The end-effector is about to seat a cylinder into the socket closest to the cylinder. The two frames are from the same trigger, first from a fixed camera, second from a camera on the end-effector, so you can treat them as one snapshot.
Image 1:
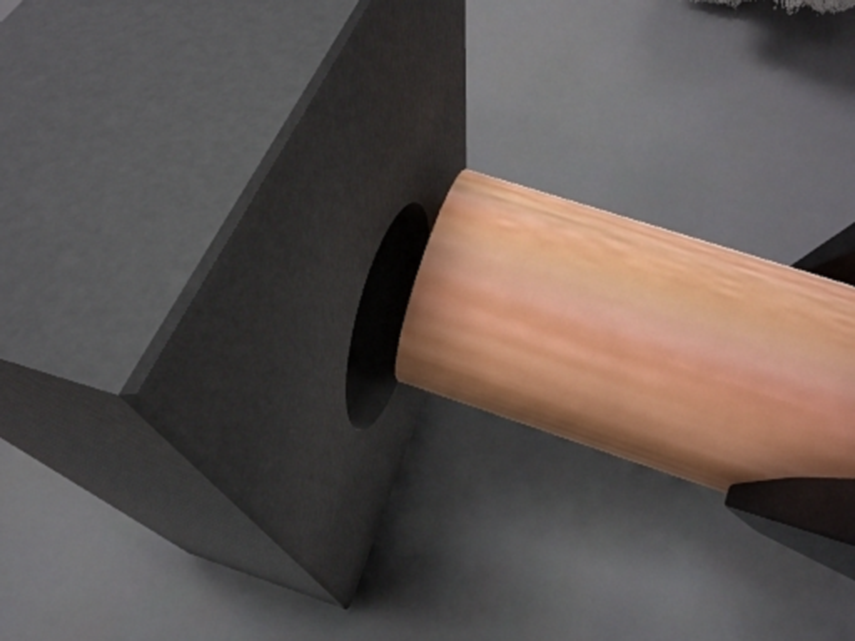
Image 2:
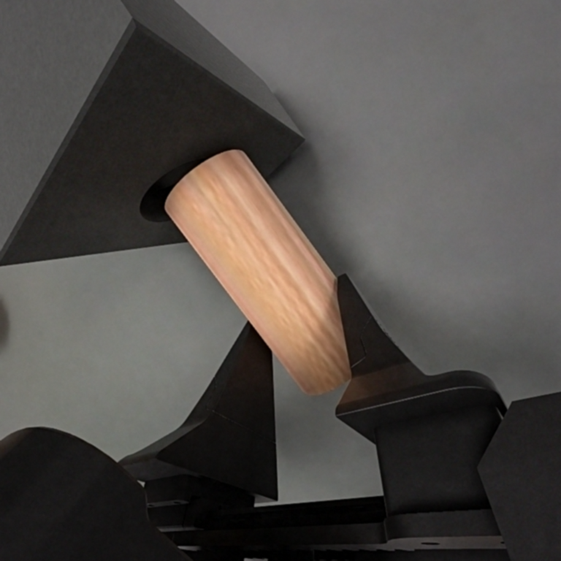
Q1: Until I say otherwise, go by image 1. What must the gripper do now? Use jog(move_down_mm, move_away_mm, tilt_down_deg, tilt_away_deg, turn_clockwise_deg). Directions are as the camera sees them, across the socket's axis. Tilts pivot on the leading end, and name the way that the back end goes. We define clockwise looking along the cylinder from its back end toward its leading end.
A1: jog(9.7, -6.3, -4, -6, 0)
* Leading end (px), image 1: (432, 276)
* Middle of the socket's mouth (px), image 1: (392, 317)
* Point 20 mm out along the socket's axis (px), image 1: (494, 343)
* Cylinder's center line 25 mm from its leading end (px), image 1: (554, 315)
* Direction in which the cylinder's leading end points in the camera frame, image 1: [-0.94, -0.31, 0.11]
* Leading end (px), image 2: (206, 183)
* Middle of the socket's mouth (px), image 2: (185, 192)
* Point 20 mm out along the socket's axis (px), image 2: (209, 227)
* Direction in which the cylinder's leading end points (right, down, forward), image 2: [-0.60, -0.80, -0.05]
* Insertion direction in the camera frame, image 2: [-0.56, -0.82, 0.06]
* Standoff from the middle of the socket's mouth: 0.0042 m
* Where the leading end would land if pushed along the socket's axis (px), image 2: (201, 176)
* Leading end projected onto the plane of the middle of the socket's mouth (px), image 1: (412, 271)
